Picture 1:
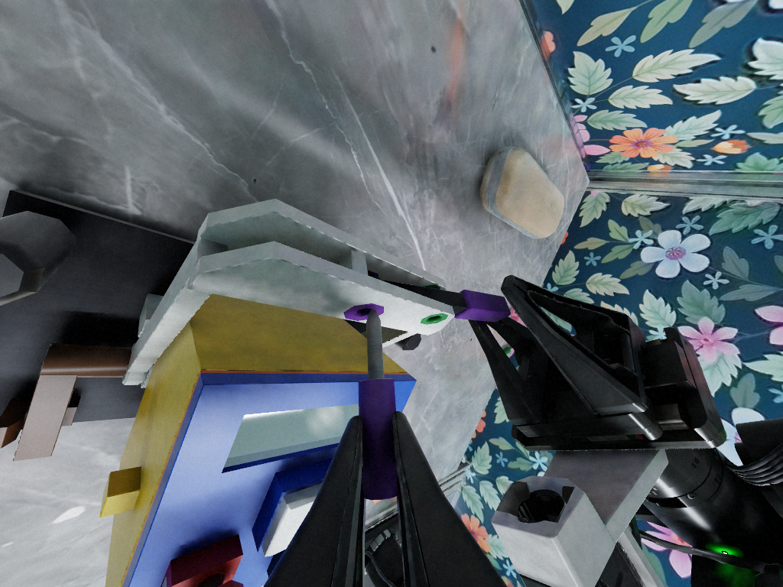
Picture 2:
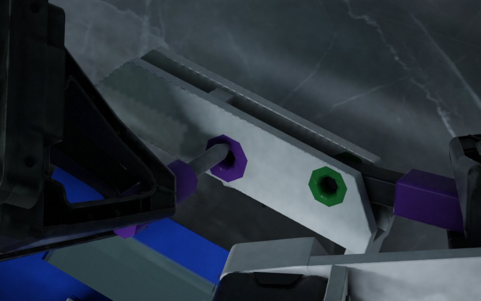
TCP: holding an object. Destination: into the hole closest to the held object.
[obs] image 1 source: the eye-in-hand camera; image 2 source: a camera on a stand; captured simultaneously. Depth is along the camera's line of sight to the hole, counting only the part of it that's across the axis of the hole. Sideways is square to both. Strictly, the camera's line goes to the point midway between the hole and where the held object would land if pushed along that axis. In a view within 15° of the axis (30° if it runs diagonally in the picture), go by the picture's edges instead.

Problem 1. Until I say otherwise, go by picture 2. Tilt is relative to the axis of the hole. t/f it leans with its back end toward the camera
false

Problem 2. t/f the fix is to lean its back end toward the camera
true

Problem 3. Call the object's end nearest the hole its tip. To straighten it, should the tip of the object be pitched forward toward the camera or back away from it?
The tip should be pitched back away from the camera.

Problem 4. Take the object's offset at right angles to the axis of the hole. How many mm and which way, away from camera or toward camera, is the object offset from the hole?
4.3 mm toward the camera.

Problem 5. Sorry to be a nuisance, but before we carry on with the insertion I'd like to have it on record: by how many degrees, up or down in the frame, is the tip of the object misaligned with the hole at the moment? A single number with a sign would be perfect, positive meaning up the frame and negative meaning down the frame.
+2°

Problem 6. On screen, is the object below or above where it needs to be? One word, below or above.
above

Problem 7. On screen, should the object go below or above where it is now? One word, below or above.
below
